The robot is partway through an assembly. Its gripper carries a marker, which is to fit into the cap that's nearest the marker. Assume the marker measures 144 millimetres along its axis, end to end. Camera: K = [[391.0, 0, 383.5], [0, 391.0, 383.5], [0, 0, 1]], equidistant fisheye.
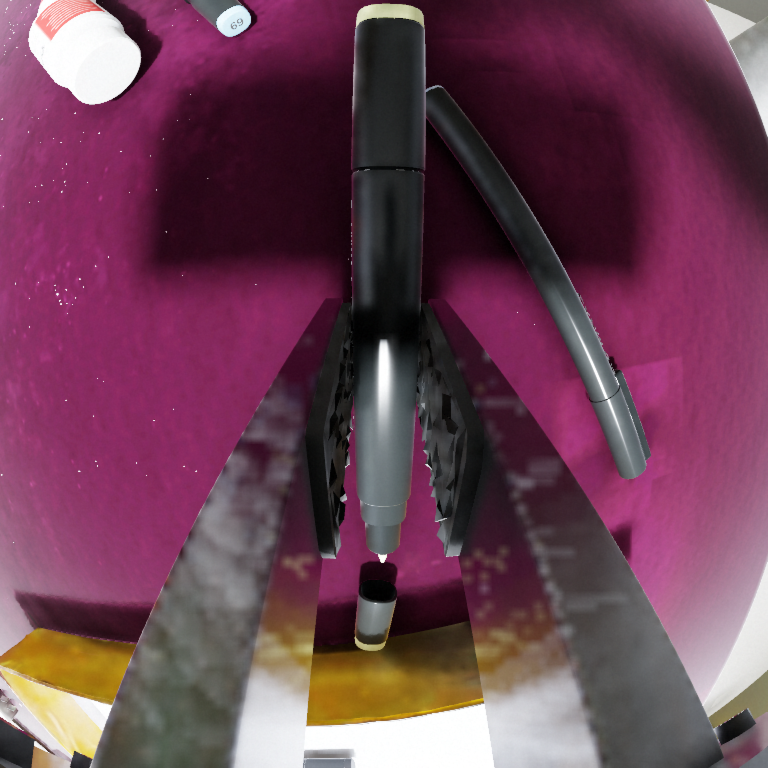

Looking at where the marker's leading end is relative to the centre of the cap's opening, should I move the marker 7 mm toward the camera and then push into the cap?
No. That move goes the wrong way. Swing the marker's rear end 5° right and 15° away from the camera, pivoting on its leading end. Move the marker 7 mm away from the camera. Then guide it straight in.

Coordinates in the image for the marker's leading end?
(382, 561)

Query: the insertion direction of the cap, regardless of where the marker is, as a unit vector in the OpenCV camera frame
[-0.12, 0.98, 0.16]

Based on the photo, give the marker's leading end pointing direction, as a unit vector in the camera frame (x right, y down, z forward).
[-0.01, 0.92, 0.39]

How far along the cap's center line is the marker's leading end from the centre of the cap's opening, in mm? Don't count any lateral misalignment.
17 mm

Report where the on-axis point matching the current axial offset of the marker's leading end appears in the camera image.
(384, 550)

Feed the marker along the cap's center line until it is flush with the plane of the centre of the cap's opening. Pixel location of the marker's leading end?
(376, 602)
